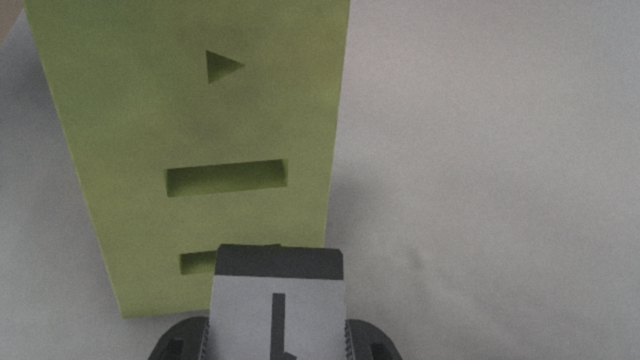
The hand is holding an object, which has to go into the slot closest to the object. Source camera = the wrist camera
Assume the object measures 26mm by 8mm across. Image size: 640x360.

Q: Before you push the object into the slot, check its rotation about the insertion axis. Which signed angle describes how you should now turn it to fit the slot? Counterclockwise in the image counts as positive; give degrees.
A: +2°
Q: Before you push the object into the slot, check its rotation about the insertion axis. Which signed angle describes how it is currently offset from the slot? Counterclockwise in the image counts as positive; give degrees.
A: -2°
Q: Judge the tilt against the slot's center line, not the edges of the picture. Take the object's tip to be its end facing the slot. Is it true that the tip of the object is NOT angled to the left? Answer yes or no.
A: yes
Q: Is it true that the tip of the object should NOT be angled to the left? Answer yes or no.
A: no
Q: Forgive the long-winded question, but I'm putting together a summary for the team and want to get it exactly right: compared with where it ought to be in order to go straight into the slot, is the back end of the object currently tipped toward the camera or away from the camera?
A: Toward
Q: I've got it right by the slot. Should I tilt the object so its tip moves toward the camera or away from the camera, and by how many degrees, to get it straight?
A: Tip toward the camera, 7°
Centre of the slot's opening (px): [227, 178]
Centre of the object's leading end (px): [279, 255]
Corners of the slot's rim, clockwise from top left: [162, 169], [288, 158], [287, 186], [167, 197]
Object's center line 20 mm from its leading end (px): [277, 336]
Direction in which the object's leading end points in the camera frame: [-0.02, -0.69, 0.72]
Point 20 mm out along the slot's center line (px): [235, 249]
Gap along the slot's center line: 22.9 mm
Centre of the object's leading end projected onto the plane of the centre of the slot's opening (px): [266, 174]
